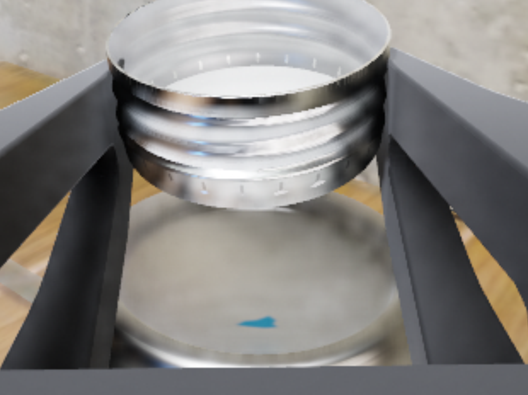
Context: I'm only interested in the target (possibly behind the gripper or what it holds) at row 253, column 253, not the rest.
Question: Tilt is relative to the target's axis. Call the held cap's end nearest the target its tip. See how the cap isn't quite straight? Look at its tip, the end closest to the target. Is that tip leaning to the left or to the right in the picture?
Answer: Right

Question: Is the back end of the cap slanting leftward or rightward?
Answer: It slants leftward.

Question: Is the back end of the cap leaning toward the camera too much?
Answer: Yes

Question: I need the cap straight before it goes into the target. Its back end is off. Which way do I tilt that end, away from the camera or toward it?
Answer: Away from the camera.

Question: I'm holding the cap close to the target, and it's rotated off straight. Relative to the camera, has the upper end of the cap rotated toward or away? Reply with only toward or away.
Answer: toward
